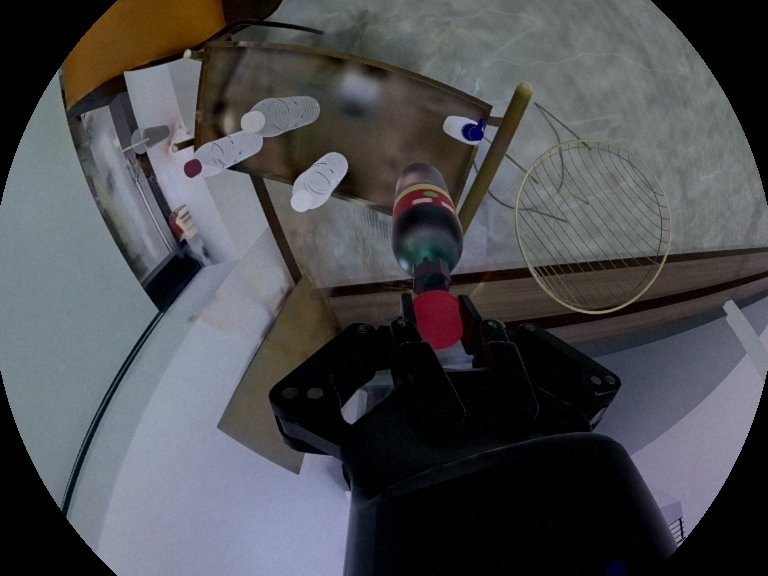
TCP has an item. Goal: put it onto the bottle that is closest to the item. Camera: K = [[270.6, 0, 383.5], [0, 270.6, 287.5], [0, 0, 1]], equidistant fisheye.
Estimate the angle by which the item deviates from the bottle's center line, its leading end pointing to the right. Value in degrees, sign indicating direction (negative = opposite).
-2
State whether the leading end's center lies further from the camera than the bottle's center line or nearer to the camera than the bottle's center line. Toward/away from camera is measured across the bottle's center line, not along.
Further
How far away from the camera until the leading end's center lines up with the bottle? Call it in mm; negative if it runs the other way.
-5
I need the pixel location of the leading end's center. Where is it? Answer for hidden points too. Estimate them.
(434, 310)
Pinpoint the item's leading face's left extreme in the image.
(408, 313)
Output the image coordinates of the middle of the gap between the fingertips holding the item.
(433, 307)
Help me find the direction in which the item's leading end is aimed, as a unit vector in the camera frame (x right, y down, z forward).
[0.03, -0.63, 0.77]
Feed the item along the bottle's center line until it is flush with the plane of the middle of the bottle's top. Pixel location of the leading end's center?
(432, 292)
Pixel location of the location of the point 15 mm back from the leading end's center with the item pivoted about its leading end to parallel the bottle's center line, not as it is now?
(435, 327)
